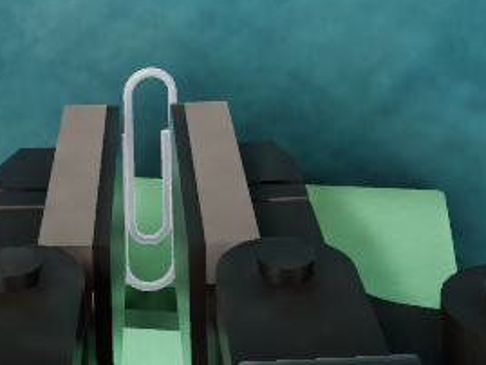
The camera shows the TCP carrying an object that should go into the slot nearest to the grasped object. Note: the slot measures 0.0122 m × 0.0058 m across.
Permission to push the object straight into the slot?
Not yet. Roll the object 18° clockwise, as seen from its back end. Then guide it straight in.

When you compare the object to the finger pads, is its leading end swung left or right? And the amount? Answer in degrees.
0°

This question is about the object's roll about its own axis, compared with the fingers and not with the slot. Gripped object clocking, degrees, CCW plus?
+8°

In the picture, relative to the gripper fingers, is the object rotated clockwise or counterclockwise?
It's rotated counterclockwise.

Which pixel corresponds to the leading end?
x=151, y=290

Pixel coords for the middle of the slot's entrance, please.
x=153, y=297

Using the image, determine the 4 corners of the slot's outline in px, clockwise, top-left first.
x=108, y=283, x=205, y=288, x=199, y=313, x=99, y=307

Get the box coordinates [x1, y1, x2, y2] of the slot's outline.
[99, 283, 205, 313]

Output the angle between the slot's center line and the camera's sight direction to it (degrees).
62°

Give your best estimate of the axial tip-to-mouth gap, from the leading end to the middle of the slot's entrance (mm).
0.9 mm

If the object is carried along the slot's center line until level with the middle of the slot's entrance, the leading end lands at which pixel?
x=151, y=297

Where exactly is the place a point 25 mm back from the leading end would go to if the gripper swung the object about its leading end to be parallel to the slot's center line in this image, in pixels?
x=145, y=91
